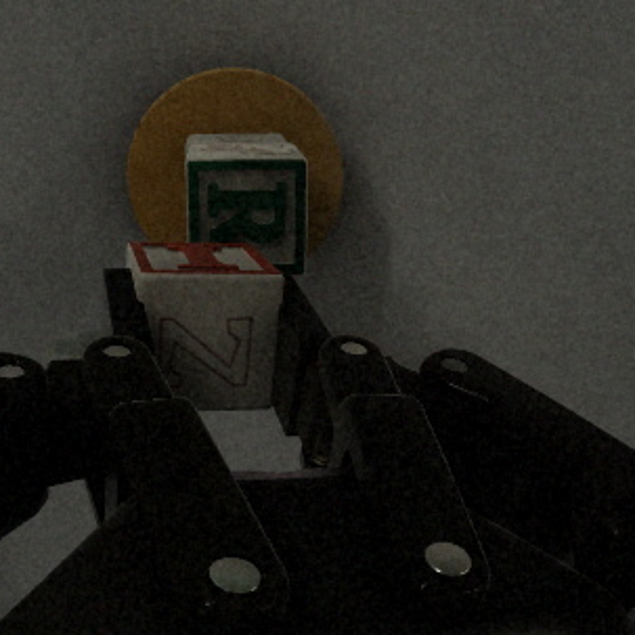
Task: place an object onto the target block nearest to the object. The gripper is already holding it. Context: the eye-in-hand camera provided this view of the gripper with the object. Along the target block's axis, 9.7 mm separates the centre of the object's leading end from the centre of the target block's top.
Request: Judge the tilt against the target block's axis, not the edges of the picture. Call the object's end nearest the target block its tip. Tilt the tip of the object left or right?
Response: Right
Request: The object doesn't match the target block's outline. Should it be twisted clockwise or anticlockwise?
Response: anticlockwise
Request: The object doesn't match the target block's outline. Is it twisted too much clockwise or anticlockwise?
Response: clockwise
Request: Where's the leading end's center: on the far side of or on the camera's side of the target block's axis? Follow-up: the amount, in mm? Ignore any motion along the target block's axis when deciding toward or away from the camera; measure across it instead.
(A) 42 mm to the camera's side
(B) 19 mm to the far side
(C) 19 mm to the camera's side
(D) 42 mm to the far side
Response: B
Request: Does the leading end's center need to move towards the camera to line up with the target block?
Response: Yes
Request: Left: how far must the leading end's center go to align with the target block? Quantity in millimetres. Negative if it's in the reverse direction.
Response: -15
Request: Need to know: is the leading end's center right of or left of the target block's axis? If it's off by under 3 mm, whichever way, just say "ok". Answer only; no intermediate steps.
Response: Left
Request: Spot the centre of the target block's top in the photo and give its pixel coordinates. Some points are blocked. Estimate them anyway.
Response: (247, 218)
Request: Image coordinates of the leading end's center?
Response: (187, 302)
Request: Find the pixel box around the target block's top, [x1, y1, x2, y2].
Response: [184, 157, 308, 277]
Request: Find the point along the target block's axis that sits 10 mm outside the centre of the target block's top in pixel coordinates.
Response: (249, 227)
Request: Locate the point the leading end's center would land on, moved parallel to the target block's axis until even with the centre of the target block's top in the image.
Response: (188, 290)
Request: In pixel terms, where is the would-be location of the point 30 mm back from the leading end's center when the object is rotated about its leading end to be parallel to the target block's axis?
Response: (181, 349)
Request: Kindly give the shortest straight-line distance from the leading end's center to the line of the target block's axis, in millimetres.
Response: 24 mm
